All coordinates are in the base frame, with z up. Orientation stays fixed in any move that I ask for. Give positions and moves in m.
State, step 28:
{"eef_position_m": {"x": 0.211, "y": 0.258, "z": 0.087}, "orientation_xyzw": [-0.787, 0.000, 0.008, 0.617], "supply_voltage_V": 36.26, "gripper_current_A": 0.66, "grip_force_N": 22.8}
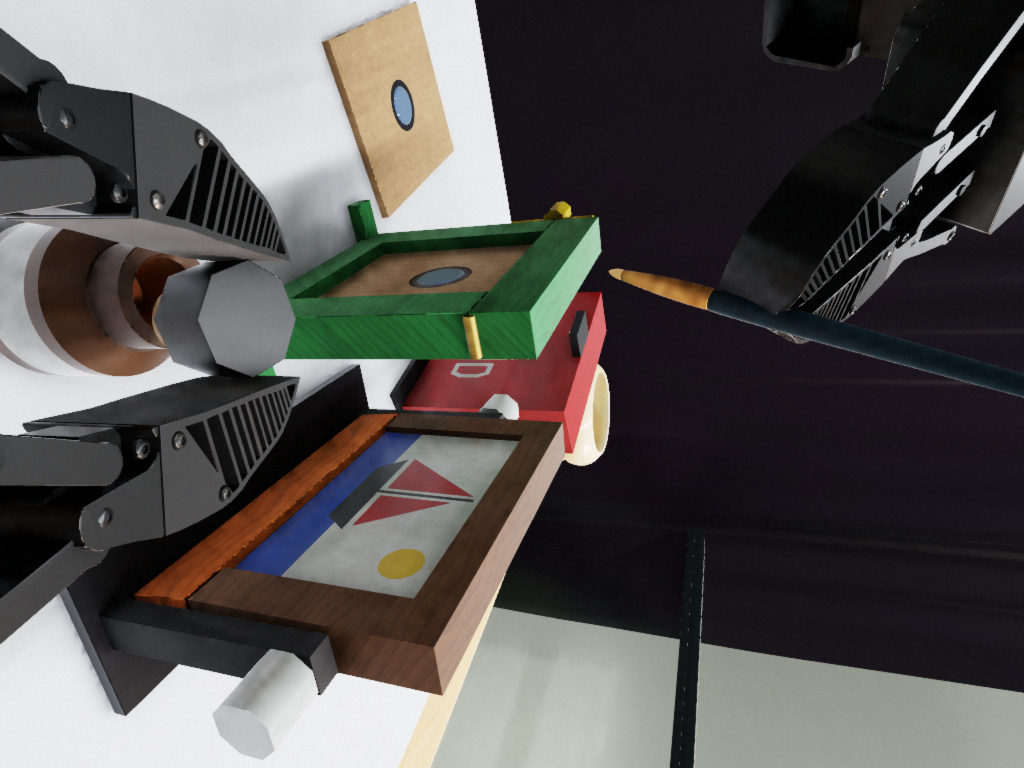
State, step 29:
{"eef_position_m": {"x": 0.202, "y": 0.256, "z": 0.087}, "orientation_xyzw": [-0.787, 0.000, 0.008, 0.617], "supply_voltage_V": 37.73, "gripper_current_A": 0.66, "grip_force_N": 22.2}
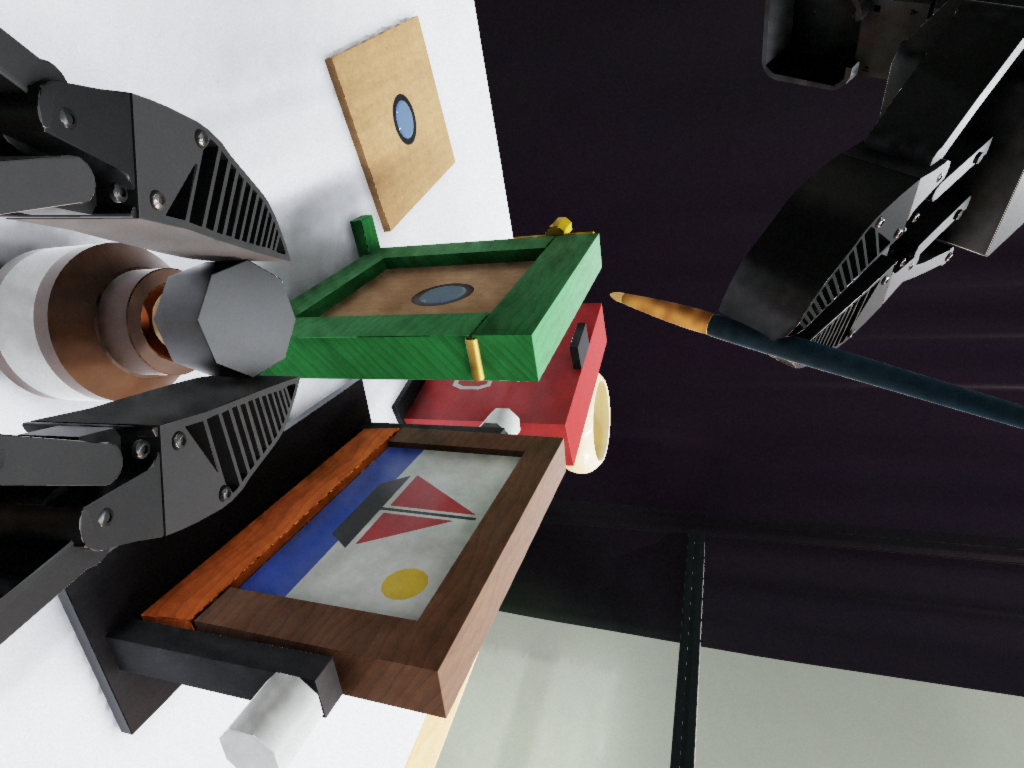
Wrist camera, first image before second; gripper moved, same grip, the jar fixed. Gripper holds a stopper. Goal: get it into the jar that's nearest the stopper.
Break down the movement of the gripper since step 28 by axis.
{"x": -0.009, "y": -0.002, "z": 0.000}

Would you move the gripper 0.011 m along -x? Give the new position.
{"x": 0.191, "y": 0.256, "z": 0.087}

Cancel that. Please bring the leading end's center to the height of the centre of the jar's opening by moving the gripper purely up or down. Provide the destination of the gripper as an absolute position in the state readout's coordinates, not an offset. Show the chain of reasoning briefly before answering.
Now at {"x": 0.202, "y": 0.256, "z": 0.087}
Move by {"x": 0.000, "y": 0.000, "z": -0.014}
x: 0.202 + 0.000 = 0.202
y: 0.256 + 0.000 = 0.256
z: 0.087 - 0.014 = 0.073
Final answer: {"x": 0.202, "y": 0.256, "z": 0.073}

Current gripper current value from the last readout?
0.66 A
